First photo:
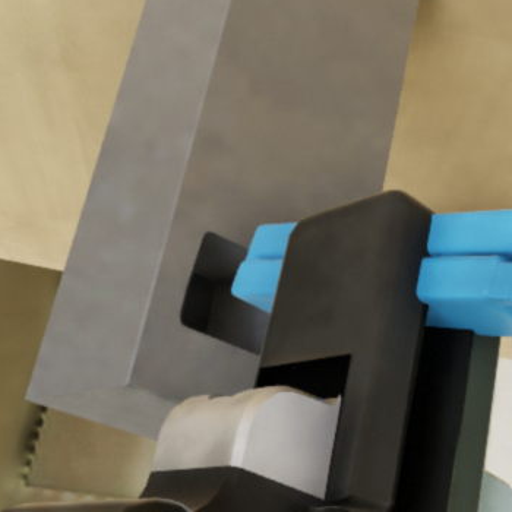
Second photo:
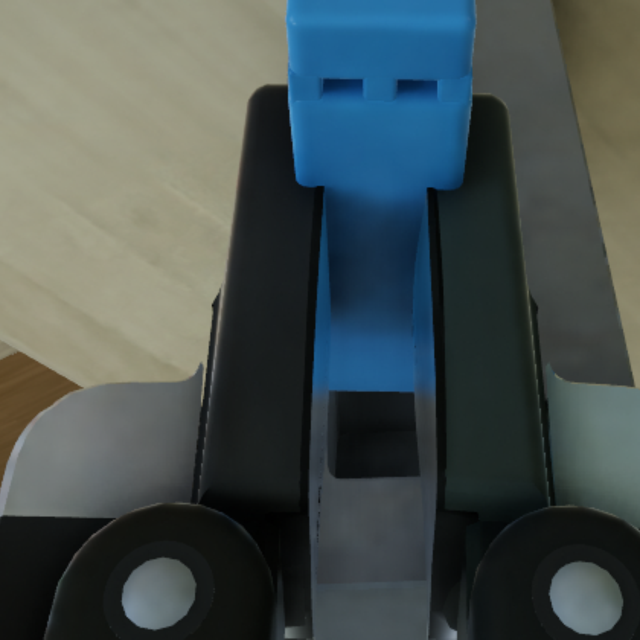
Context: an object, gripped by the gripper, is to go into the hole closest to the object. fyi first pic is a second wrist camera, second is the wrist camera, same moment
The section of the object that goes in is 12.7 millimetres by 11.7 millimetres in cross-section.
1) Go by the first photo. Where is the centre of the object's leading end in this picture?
[270, 274]

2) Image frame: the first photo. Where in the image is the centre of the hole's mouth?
[234, 293]

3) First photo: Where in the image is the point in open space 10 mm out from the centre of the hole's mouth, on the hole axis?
[272, 284]

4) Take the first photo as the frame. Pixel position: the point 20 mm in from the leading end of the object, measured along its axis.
[356, 276]

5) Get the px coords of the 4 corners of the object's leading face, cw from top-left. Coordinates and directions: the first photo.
[251, 221], [314, 256], [289, 325], [224, 292]

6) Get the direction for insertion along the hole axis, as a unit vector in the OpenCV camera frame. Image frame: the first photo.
[-0.69, 0.16, 0.70]

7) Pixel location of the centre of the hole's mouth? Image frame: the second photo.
[403, 409]

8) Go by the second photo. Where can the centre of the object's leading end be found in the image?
[378, 343]

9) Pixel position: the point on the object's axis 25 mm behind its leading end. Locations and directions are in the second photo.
[380, 228]

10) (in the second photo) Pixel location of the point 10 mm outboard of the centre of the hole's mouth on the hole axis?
[403, 360]

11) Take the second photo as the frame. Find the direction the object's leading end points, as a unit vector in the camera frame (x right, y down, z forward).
[0.00, 0.60, 0.80]

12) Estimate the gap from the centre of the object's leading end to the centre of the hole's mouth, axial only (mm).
12.9

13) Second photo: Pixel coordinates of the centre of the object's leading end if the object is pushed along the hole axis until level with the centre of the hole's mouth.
[378, 408]

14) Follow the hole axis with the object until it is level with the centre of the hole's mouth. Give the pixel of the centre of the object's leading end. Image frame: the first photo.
[220, 286]

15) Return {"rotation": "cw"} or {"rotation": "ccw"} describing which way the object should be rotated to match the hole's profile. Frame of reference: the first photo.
{"rotation": "ccw"}

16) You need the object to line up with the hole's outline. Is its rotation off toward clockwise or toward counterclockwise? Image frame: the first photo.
It's off toward clockwise.

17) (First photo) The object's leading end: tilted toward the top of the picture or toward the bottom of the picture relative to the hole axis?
up

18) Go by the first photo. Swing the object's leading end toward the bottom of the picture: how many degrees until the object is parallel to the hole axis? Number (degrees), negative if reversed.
9

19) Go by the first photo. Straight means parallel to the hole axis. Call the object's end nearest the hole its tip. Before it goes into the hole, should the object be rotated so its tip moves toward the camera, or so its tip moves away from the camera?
It should be rotated so its tip moves toward the camera.

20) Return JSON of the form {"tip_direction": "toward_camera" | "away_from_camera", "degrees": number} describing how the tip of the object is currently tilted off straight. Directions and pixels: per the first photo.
{"tip_direction": "away_from_camera", "degrees": 5}

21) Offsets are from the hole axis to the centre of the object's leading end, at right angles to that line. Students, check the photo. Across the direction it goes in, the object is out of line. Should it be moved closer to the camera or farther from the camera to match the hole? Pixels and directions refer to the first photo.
Farther

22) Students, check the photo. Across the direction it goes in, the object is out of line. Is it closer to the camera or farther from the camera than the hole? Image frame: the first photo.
Closer
